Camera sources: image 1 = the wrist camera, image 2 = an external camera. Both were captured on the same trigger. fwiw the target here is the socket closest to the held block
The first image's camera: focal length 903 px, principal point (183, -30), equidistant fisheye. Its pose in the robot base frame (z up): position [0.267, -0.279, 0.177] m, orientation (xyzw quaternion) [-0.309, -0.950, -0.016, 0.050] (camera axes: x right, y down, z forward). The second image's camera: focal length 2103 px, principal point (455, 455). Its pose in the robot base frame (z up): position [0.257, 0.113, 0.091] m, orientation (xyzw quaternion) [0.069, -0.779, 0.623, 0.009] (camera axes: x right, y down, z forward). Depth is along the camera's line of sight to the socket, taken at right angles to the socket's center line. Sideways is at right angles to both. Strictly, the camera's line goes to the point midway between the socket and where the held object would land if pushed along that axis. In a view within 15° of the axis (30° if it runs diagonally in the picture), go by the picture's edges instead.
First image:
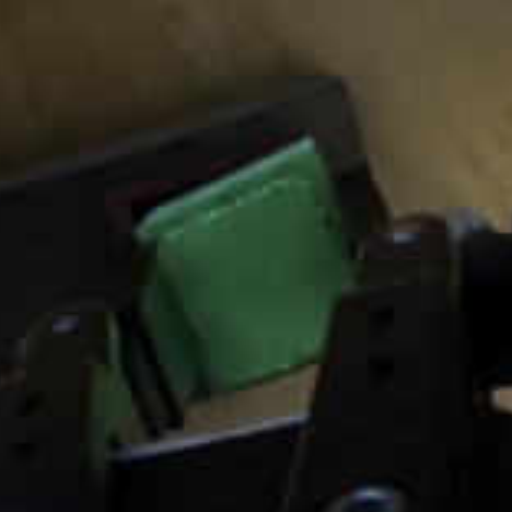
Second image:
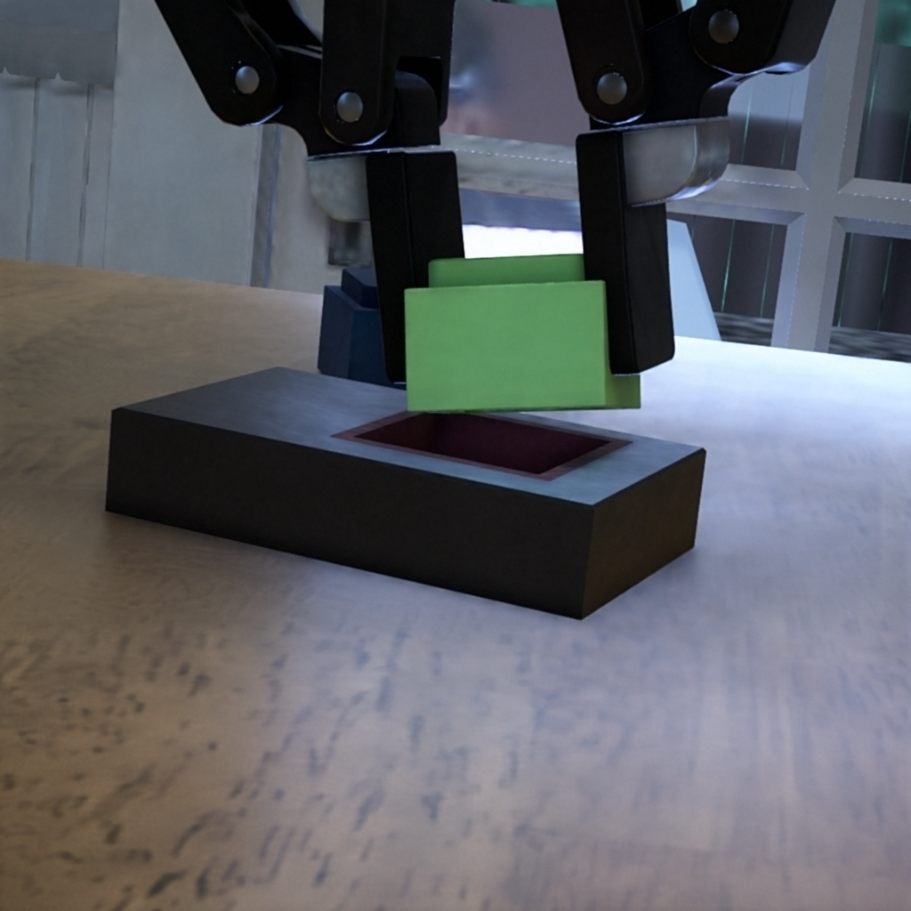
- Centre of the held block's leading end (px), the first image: (268, 251)
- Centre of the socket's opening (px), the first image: (231, 257)
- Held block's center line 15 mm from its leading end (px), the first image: (264, 270)
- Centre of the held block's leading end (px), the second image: (527, 410)
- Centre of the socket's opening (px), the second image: (485, 439)
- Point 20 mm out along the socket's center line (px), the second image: (498, 318)
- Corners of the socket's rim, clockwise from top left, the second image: (351, 436), (437, 407), (612, 441), (539, 474)
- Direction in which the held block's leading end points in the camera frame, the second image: [0.02, 1.00, 0.00]
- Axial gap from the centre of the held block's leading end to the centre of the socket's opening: 5.8 mm
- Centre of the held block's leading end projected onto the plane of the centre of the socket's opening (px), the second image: (523, 445)
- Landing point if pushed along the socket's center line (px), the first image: (262, 241)
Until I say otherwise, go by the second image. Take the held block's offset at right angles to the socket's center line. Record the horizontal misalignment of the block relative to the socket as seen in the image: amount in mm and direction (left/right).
6.3 mm right
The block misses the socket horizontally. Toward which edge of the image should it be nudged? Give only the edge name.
left
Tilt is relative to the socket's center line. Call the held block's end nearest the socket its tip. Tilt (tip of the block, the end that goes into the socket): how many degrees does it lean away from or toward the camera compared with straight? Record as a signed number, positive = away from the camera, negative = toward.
-13°
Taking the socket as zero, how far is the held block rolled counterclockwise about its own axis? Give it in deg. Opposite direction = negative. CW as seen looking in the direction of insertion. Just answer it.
9
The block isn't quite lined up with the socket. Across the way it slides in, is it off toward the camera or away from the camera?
toward
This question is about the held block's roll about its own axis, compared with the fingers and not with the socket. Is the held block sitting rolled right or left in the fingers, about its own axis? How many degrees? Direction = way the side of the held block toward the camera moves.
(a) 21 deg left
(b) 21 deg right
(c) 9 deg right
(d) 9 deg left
c
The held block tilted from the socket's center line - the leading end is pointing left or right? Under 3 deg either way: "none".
Right
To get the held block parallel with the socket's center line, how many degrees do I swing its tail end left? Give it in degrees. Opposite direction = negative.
-7
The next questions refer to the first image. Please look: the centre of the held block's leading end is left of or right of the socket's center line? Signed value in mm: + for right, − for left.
6.5
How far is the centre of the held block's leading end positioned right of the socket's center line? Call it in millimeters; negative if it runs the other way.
6.5
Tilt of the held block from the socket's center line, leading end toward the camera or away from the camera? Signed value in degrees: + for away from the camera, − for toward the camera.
11
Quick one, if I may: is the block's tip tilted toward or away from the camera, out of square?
Away
